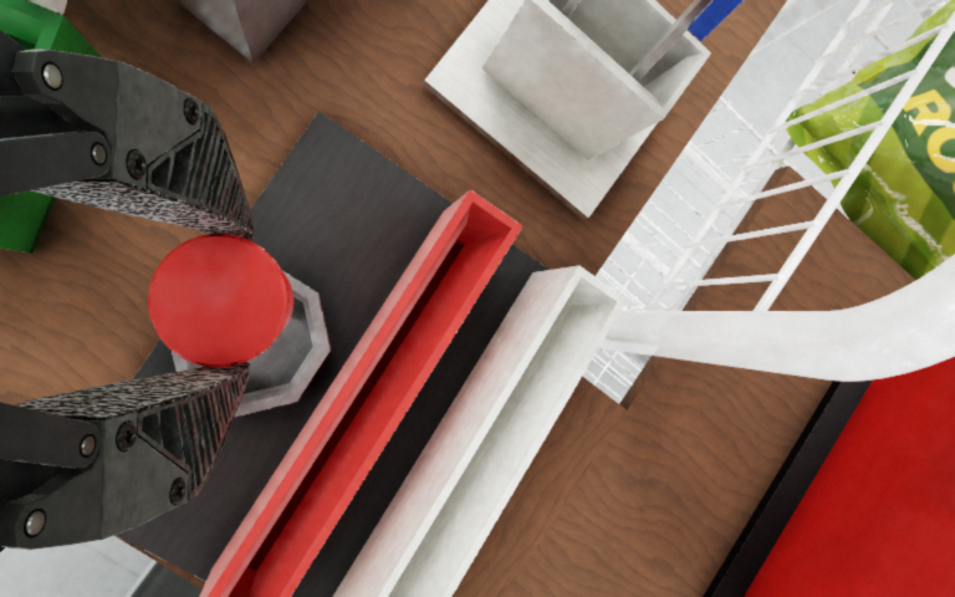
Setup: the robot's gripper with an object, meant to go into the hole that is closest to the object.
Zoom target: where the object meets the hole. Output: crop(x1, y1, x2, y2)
crop(100, 110, 400, 410)
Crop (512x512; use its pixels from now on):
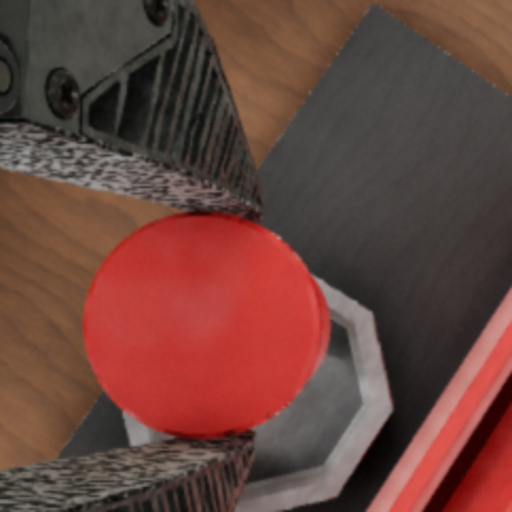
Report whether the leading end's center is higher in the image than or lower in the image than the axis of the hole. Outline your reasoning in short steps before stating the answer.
Leading end at x=250, y=325, hole at x=256, y=388
Gap along the axis ≈ 10.9 mm
Pushed straight in, it lands at x=257, y=326
Its miss has a component of 62.0 px up in the image
Scale that way ≈ 4.64 px/mm
Offset = 62.0 / 4.64 = 13.4 mm
So: higher
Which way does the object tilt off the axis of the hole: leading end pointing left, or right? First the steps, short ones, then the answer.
Leading end at x=250, y=325
30 mm back along its center line: x=207, y=325
If it were straight, that would be at x=229, y=325
The difference has a component of 21.6 px left
At about 5.95 px/mm, that's 21.6 / 5.95 = 3.6 mm
Its rear end leans asin(3.6 / 30) = 7° that way, so its leading end points right
So: right
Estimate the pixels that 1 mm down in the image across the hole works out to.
4.6
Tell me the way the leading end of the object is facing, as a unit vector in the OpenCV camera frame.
[-0.10, 0.01, 0.99]
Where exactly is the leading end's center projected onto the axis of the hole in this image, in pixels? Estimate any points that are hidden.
x=249, y=390
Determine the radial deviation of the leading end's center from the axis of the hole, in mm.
13.3 mm
